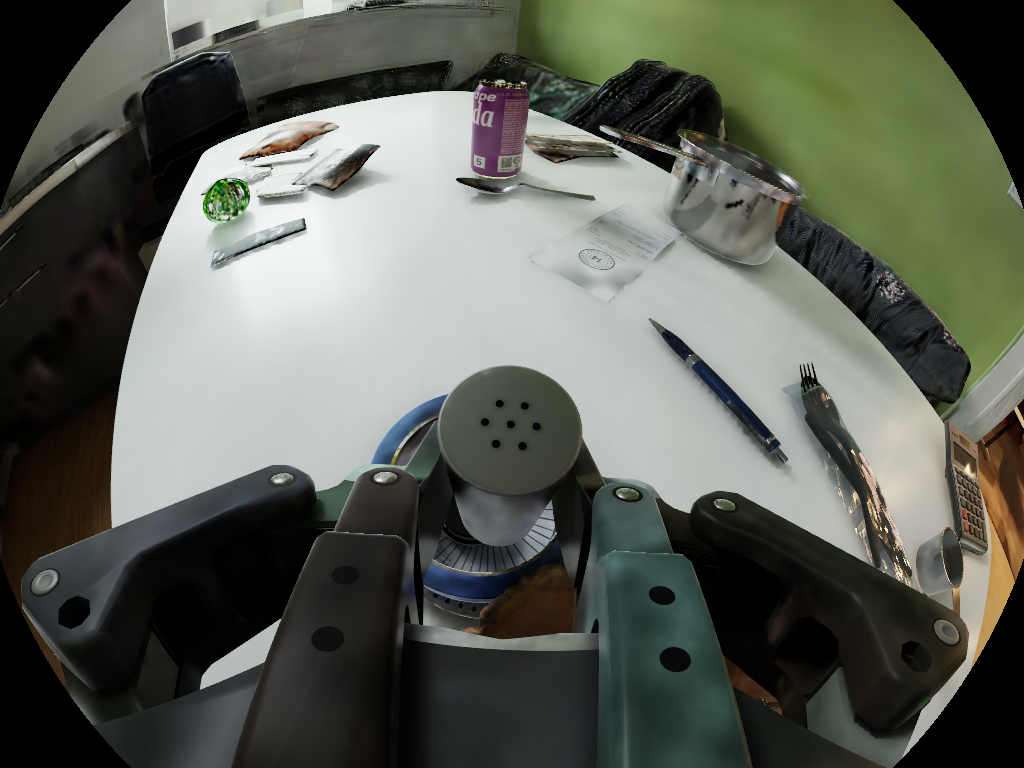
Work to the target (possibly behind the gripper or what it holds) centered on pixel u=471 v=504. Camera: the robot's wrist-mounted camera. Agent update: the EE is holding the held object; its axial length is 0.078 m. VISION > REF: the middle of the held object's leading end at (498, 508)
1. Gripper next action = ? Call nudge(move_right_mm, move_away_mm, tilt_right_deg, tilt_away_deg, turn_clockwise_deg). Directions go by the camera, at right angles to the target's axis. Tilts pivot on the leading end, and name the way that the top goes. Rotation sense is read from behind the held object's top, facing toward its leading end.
nudge(-11.4, 4.7, 1, 5, 0)

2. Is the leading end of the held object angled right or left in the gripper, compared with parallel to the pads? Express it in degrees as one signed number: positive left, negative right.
1

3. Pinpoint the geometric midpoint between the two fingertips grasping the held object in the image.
(505, 456)

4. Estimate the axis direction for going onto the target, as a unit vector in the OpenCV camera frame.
[-0.09, 0.60, 0.79]

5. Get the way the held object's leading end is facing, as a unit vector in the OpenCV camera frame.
[-0.07, 0.53, 0.84]

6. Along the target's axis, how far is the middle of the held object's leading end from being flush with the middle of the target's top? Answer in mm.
13 mm

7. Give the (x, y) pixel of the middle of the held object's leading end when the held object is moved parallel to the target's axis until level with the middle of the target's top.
(497, 517)

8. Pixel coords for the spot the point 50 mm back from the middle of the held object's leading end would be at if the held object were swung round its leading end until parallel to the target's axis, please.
(508, 454)
